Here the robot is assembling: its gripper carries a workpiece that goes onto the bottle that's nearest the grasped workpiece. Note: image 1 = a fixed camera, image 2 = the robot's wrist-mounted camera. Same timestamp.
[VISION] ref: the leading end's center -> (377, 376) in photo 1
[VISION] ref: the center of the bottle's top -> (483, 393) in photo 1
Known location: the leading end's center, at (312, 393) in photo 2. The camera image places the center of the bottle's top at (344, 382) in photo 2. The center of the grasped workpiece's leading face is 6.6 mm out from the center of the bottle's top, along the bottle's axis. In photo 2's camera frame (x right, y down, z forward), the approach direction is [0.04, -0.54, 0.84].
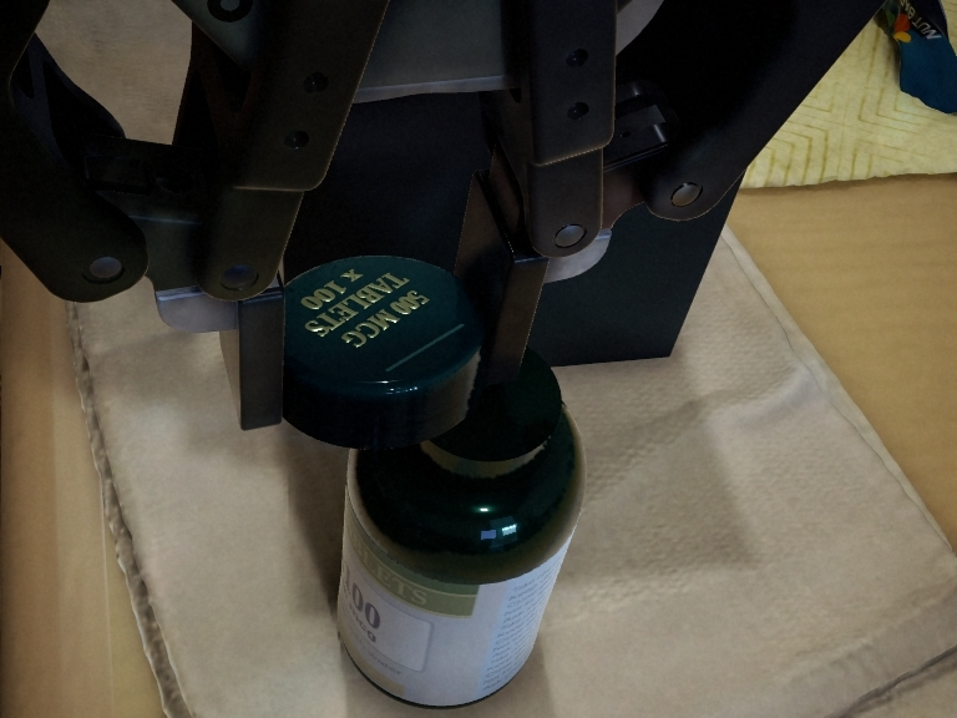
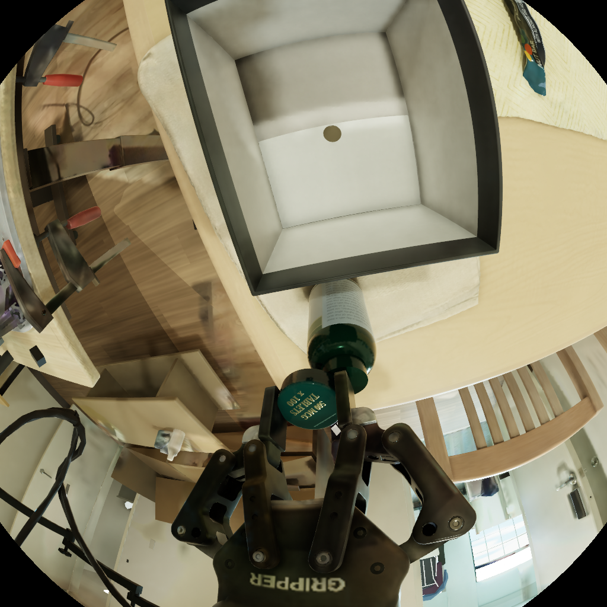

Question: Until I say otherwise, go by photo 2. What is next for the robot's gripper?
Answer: Swing the workpiece's tail end 5° right and 13° away from the camera, pivoting on its leading end. Move the workpiece 20.6 mm right and 1.7 mm towards the camera. Then push it straight on.
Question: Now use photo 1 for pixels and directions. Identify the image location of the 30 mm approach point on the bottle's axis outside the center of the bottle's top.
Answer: (505, 292)
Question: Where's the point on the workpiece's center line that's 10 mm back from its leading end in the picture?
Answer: (375, 333)
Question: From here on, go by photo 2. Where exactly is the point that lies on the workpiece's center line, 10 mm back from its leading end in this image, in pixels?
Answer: (310, 404)
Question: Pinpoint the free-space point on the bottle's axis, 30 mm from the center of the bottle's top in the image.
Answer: (347, 422)
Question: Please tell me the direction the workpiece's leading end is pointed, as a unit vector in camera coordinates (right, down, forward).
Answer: [0.14, -0.34, 0.93]
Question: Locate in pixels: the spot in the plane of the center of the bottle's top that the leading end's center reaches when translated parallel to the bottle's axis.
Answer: (312, 385)
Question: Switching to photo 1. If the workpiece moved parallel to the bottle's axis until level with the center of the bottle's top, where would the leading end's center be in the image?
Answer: (375, 397)
